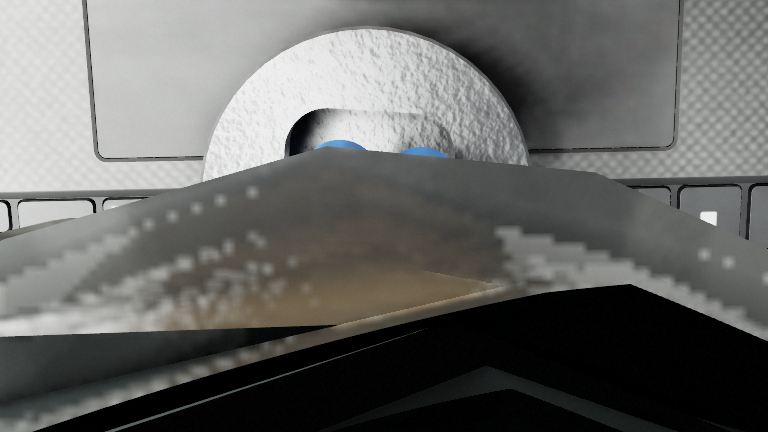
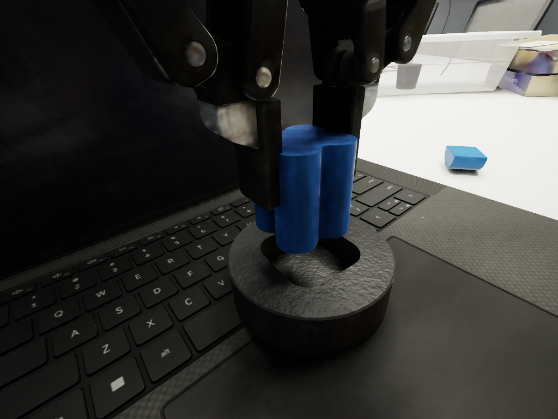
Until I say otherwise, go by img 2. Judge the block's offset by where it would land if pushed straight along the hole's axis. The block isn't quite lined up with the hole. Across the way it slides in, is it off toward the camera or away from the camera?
away
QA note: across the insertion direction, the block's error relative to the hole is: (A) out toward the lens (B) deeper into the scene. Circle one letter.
B
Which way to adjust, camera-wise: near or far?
Near.
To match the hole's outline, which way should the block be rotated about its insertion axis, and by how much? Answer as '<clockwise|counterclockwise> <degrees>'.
counterclockwise 2
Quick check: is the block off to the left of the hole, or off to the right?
It's off to the left.
